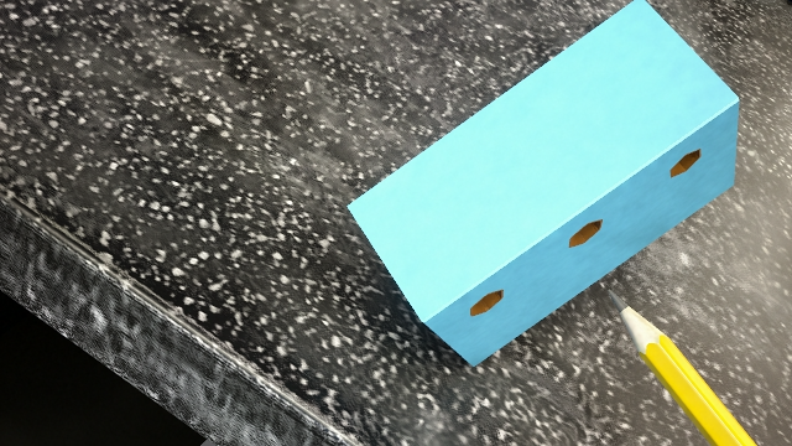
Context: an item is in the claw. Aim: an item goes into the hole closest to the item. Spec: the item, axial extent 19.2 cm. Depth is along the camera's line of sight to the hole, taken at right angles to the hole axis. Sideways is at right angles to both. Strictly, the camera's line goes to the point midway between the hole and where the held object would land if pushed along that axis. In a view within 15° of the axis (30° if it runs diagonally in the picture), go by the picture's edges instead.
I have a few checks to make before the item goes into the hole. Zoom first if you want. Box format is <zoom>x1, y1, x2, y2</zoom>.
<zoom>490, 186, 750, 446</zoom>
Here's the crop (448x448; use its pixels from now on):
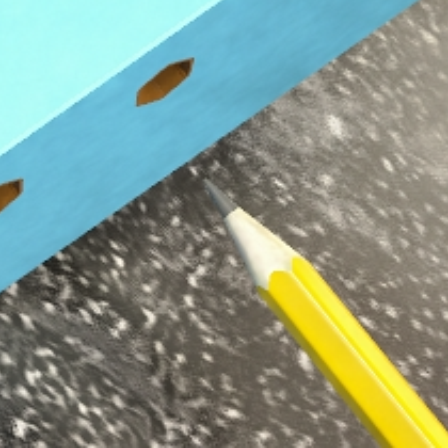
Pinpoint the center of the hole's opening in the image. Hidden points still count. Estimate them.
(164, 82)
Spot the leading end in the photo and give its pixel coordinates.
(203, 179)
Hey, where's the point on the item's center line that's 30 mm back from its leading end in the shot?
(360, 373)
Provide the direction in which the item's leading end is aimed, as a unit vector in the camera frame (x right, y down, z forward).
[-0.55, -0.76, 0.34]
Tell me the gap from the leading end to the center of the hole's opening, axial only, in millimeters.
13.3 mm
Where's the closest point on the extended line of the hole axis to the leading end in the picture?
(226, 160)
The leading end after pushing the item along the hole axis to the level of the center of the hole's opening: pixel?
(142, 100)
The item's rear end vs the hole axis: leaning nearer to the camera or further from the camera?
Further
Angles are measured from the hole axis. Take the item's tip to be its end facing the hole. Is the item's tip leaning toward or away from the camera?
It's leaning toward the camera.
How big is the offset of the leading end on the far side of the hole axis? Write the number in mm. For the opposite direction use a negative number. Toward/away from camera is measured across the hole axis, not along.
+0.6
